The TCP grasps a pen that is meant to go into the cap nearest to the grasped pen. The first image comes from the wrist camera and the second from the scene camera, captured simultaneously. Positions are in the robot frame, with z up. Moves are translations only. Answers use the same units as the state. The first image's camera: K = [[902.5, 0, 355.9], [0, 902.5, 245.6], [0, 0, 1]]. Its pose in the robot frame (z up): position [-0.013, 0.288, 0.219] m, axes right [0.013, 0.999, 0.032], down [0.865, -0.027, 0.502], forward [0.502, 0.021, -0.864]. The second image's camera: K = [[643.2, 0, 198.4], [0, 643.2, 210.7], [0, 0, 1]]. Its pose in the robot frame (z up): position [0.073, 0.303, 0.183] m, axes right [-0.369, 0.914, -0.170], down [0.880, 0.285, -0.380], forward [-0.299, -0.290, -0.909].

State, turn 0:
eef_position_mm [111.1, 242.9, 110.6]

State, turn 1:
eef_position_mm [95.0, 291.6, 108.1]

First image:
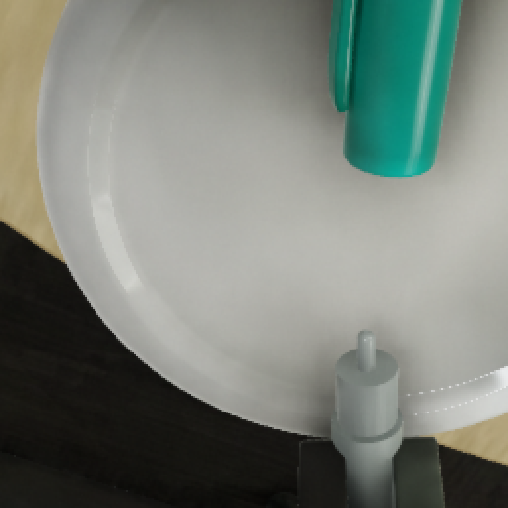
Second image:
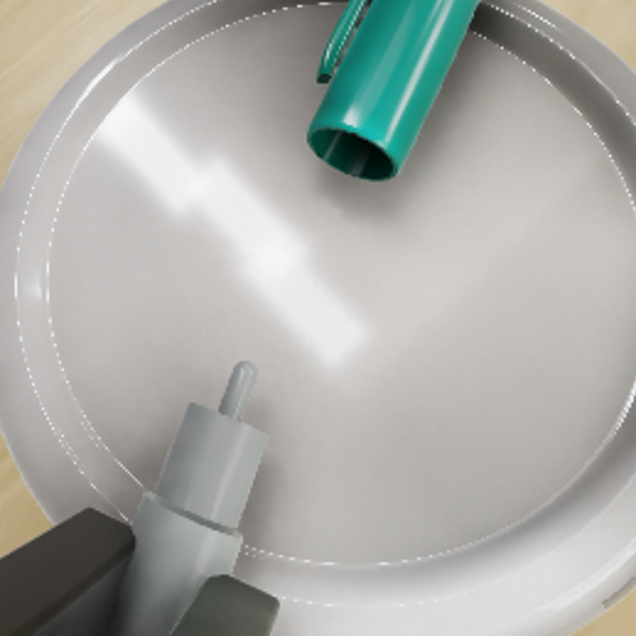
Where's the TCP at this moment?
[95.0, 291.6, 108.1]
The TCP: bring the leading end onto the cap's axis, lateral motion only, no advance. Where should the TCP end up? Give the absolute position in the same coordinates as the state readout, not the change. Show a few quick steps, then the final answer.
Now at [95.0, 291.6, 108.1]
Move by [0.0, 0.2, 0.0]
x: 95.0 + 0.0 = 95.0
y: 291.6 + 0.2 = 291.8
z: 108.1 + 0.0 = 108.1
Answer: [95.0, 291.8, 108.1]
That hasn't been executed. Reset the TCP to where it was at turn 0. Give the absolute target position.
[111.1, 242.9, 110.6]
